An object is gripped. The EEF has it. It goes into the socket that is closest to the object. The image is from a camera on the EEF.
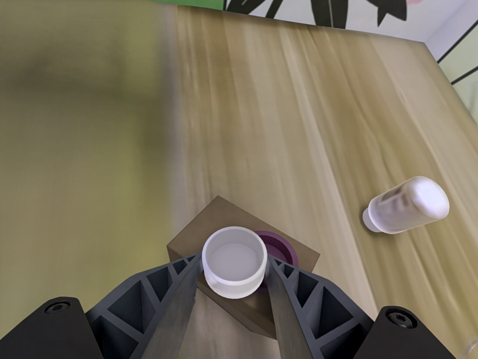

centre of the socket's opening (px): x=264, y=259
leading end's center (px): x=234, y=268
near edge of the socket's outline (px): x=259, y=286
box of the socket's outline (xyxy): [236, 235, 292, 287]
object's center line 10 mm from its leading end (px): x=234, y=257
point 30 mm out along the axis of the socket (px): x=274, y=226
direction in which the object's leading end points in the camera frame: [-0.02, 0.72, 0.70]
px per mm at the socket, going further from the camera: 1.7
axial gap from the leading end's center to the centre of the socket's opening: 12.1 mm
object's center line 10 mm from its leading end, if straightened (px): x=235, y=257
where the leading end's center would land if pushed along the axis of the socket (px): x=232, y=279
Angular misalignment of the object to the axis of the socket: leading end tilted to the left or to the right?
right
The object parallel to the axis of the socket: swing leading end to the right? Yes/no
no
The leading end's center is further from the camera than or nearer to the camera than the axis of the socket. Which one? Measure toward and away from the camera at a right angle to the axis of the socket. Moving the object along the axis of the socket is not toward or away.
nearer
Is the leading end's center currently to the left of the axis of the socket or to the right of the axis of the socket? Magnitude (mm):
13.4 mm left
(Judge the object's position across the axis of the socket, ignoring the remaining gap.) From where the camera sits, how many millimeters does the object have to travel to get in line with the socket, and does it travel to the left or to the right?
13.4 mm, to the right
